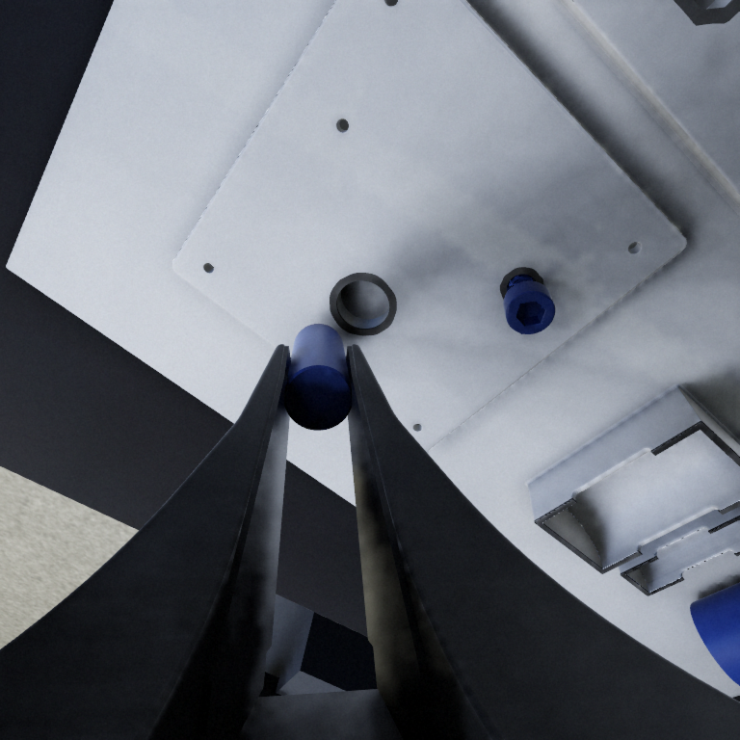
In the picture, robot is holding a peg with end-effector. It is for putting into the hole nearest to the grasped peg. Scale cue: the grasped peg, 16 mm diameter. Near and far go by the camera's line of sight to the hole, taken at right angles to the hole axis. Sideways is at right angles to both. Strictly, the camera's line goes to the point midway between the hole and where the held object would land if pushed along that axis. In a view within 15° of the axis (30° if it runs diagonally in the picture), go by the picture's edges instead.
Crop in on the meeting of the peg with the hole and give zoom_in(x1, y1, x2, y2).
zoom_in(220, 260, 490, 530)
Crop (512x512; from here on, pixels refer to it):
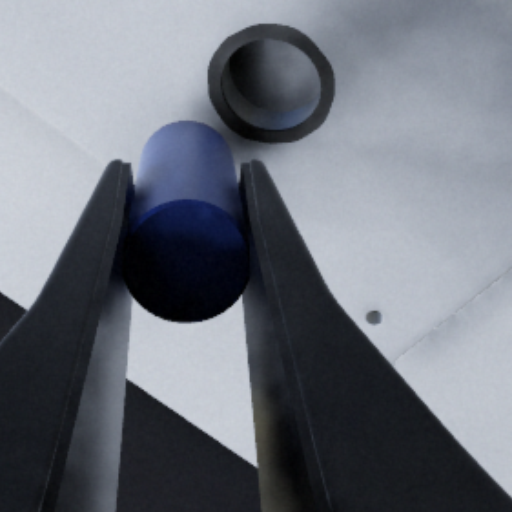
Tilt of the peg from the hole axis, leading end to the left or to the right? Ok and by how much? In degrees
7° left
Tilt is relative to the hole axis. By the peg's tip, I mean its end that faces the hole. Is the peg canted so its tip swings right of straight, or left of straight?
Left
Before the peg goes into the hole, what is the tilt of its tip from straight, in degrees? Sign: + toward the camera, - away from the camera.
-19°
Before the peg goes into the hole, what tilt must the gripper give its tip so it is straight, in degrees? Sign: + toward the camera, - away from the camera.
+19°
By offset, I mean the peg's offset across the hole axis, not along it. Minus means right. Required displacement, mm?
-8.2 mm
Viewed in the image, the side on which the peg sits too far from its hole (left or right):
Left
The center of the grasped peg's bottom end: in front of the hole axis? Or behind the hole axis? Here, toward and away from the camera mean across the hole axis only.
behind
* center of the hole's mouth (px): (270, 87)
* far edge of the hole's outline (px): (253, 128)
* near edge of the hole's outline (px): (289, 43)
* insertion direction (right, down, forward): [0.13, -0.52, 0.84]
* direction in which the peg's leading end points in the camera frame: [-0.10, -0.28, 0.95]
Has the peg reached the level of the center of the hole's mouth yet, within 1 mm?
no
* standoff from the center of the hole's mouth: 7.6 mm
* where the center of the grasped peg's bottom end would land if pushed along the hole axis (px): (196, 145)
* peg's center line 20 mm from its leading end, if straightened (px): (158, 229)
